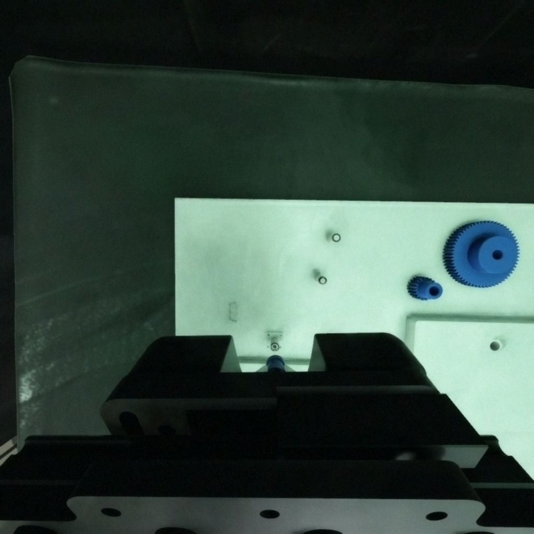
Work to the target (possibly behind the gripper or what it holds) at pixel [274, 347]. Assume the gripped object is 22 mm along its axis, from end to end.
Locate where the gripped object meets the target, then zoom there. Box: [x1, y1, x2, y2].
[230, 300, 330, 400]
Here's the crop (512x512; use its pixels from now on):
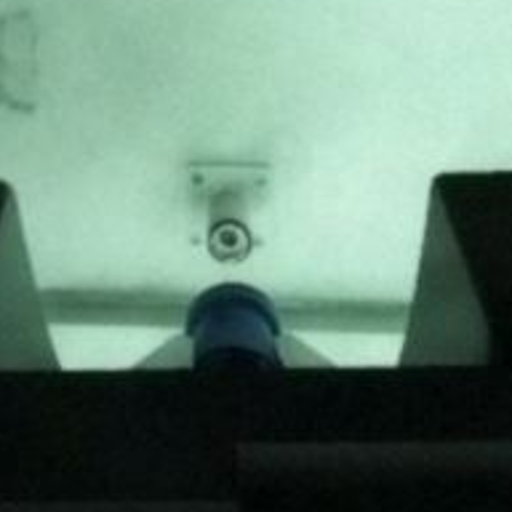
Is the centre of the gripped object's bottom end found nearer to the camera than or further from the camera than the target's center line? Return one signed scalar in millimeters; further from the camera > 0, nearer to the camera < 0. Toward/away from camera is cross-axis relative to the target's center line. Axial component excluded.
-4.0
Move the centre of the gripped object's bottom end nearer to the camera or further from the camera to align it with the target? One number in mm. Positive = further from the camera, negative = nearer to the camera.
4.0
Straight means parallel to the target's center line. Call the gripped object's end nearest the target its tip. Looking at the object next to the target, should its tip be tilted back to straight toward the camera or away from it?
Its tip should be tilted back away from the camera.
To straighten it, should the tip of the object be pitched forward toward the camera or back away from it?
The tip should be pitched back away from the camera.
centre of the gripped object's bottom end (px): (232, 324)
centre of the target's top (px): (229, 243)
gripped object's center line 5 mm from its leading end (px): (233, 345)
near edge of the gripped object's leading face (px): (230, 279)
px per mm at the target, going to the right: 5.5
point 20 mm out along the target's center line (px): (232, 298)
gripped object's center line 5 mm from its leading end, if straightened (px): (233, 342)
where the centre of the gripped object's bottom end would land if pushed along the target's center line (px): (227, 221)
